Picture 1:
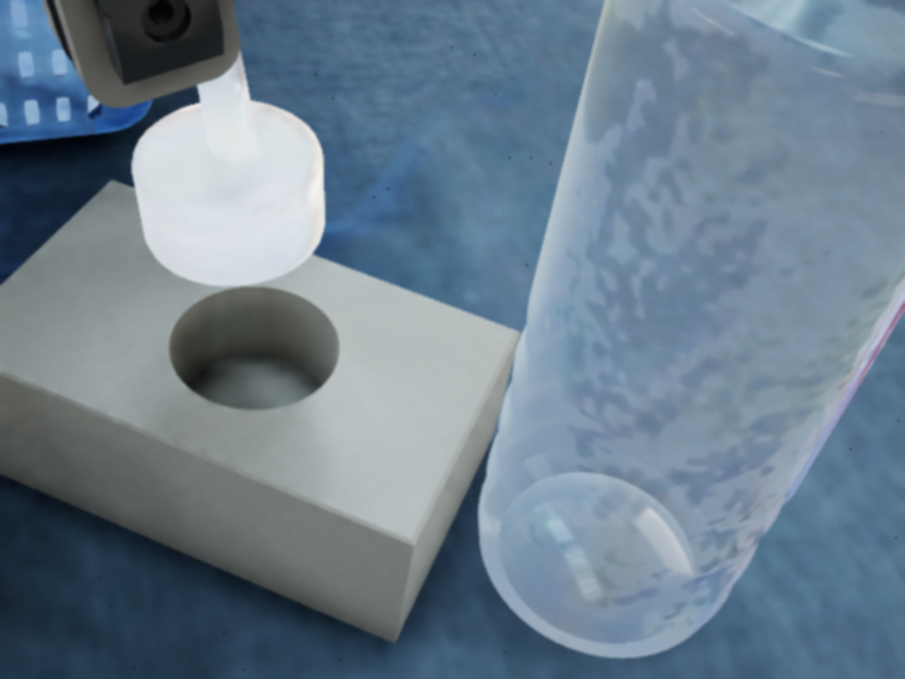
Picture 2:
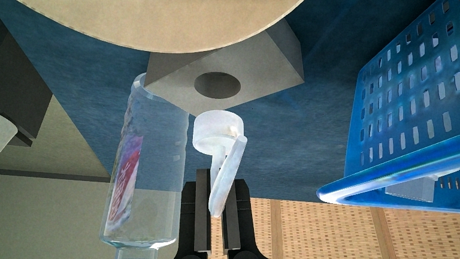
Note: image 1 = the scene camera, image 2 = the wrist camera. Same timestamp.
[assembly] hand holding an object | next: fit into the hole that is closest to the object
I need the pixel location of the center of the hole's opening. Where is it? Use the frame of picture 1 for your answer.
(255, 345)
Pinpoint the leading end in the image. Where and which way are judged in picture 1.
(236, 229)
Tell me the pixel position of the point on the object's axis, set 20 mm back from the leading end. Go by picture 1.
(225, 136)
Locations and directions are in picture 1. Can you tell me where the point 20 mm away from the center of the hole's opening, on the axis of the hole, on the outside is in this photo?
(255, 269)
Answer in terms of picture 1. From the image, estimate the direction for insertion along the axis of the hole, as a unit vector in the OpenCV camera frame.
[-0.13, 0.68, 0.72]
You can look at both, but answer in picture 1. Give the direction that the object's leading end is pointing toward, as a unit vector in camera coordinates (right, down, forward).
[-0.05, 0.68, 0.73]
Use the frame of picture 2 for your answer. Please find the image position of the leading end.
(218, 122)
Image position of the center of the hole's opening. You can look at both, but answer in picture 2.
(217, 86)
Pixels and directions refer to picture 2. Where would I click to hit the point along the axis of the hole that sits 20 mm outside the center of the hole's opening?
(215, 112)
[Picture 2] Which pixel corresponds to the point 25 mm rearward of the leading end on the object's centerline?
(218, 159)
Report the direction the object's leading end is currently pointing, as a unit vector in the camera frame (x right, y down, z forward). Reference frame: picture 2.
[0.00, -0.88, 0.48]
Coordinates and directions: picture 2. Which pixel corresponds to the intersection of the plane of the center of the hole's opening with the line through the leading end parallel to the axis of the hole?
(220, 84)
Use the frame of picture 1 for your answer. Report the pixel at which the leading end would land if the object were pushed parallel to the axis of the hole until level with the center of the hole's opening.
(237, 340)
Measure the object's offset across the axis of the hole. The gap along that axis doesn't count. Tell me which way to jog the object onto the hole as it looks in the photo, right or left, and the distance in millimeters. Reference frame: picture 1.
Right, 3.4 millimeters
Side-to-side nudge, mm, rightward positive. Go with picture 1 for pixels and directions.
3.4 mm
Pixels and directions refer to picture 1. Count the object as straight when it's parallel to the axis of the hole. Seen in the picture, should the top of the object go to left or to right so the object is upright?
right
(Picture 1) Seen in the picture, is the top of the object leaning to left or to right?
left
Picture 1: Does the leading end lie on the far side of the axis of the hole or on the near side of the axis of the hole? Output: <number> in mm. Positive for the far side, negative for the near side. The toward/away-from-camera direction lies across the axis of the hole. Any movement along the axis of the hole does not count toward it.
1.2
